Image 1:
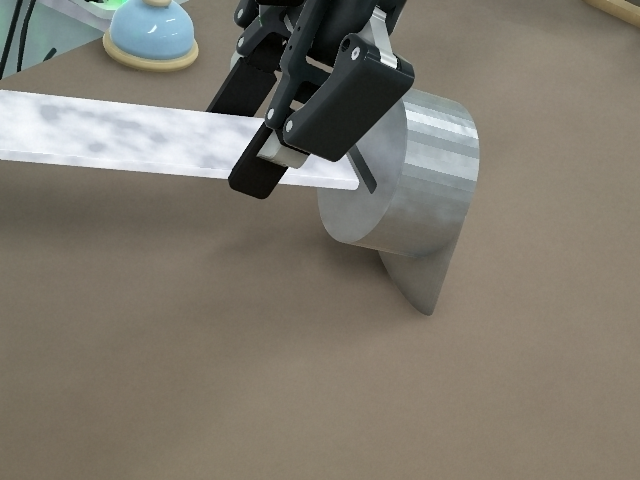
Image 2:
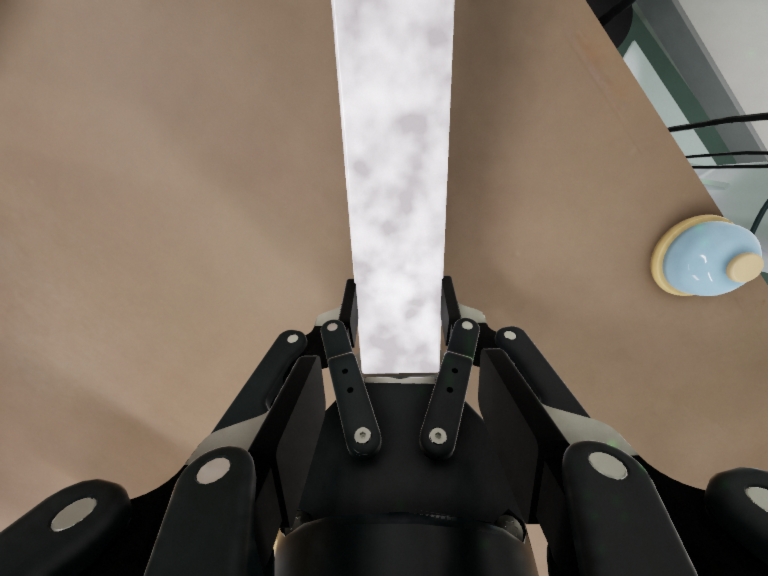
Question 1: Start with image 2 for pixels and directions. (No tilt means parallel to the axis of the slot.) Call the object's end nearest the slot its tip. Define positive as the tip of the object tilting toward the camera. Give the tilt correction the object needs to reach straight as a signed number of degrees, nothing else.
-9
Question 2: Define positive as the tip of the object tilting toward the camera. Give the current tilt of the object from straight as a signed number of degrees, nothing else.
9
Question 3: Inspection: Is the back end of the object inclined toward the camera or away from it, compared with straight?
The back end is inclined 9° away from the camera.
